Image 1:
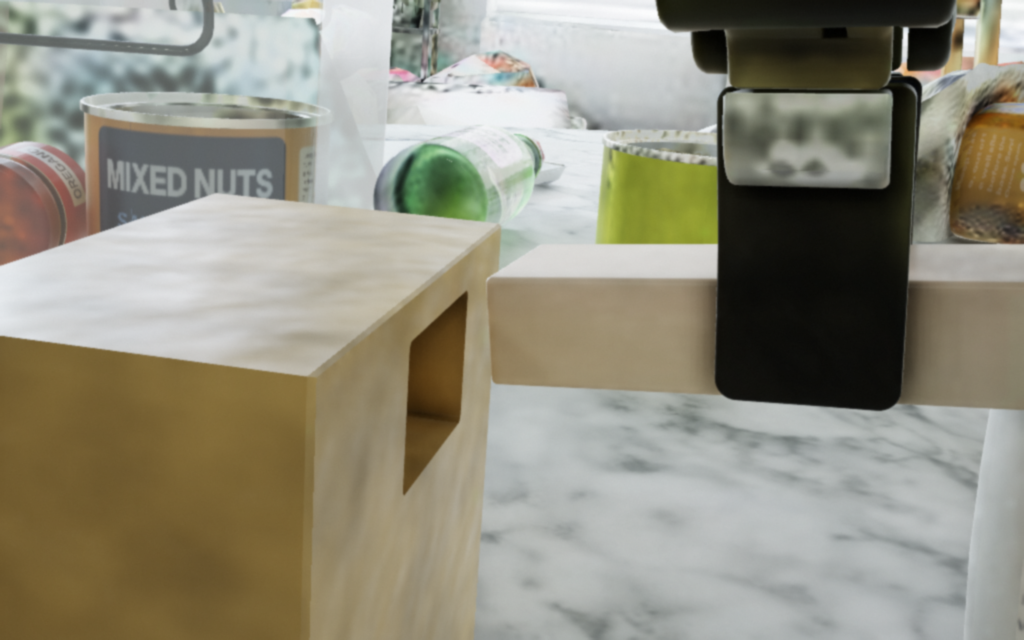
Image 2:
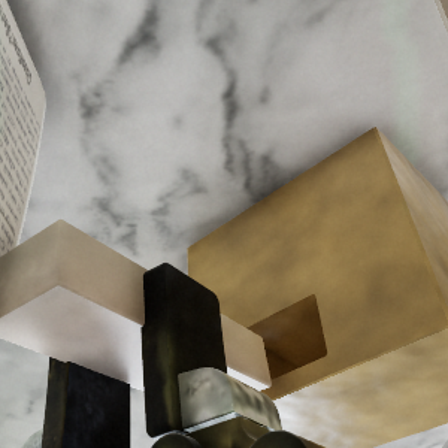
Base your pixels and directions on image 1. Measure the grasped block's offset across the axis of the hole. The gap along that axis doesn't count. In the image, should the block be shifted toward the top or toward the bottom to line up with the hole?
Toward the bottom

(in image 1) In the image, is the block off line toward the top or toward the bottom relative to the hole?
Toward the top

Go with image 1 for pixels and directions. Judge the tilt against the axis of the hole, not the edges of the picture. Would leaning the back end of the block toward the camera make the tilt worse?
Yes

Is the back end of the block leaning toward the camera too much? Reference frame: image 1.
Yes

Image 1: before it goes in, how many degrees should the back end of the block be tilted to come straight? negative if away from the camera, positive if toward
-8°

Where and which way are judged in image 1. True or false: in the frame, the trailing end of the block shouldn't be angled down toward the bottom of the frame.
False

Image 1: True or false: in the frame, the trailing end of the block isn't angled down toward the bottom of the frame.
True

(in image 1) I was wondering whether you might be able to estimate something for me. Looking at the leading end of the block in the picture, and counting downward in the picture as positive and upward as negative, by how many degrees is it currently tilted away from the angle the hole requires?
+5°

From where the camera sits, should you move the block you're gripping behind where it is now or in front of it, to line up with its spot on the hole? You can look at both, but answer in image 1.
In front

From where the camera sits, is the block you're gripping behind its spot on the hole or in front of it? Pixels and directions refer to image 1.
Behind
